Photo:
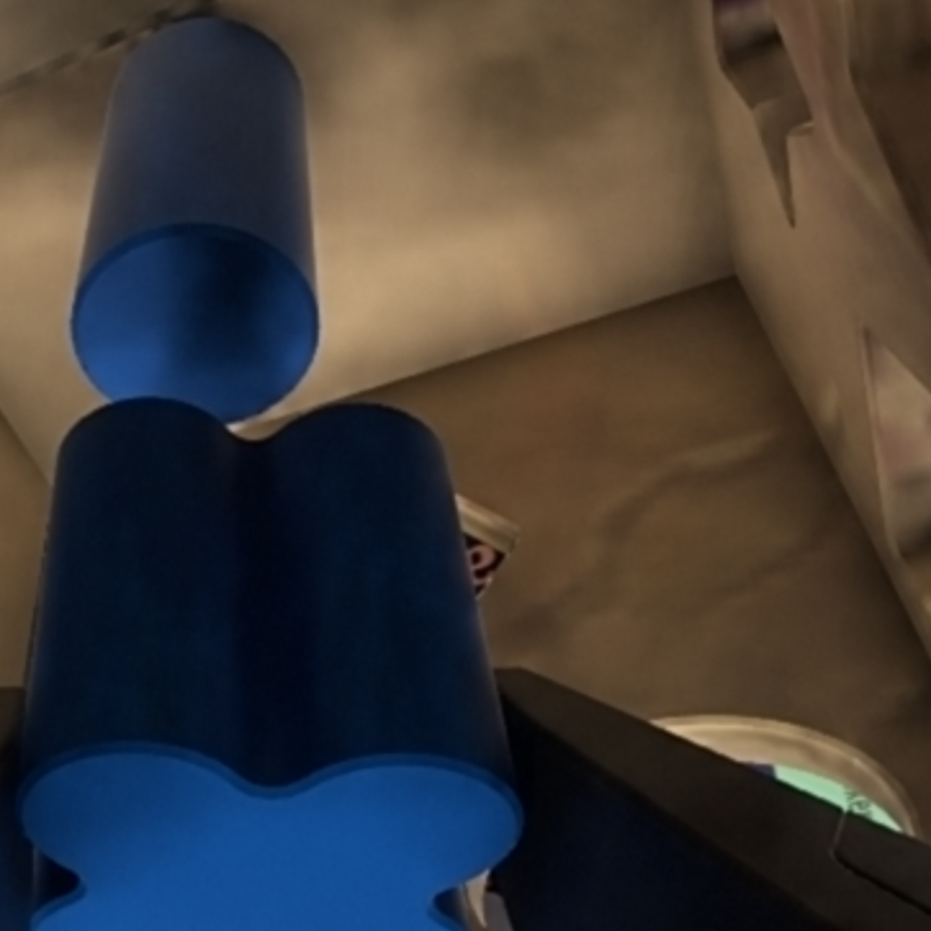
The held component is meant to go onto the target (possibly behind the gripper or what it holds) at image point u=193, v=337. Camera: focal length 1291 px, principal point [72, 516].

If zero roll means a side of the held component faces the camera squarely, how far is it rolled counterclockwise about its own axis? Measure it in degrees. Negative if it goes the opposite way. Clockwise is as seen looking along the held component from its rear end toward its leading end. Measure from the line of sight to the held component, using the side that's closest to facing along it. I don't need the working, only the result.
-5
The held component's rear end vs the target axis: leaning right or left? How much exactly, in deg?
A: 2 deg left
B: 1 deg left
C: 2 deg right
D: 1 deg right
C
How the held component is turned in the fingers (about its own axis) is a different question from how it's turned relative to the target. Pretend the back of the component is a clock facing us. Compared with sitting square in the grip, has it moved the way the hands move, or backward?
It has moved the way the hands move, 3°.
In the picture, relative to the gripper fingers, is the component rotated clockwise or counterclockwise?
It's rotated clockwise.
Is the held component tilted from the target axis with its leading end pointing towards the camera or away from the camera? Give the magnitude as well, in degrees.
0 deg
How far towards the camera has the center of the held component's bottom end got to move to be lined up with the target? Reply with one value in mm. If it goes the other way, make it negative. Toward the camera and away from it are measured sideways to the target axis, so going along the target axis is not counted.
+2.5
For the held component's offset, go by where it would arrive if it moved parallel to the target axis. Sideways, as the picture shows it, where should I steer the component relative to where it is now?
Further left
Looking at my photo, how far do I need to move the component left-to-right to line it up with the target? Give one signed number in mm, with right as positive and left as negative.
-5.8 mm
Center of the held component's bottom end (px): [242, 541]
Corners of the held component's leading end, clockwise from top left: [53, 389], [463, 400], [400, 667], [63, 654]
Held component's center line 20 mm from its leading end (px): [247, 699]
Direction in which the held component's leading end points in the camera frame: [0.07, -0.68, 0.73]
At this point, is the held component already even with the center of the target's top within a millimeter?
No
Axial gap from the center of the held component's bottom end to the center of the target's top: 31.1 mm
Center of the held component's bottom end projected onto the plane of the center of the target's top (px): [242, 356]
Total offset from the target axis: 6.3 mm
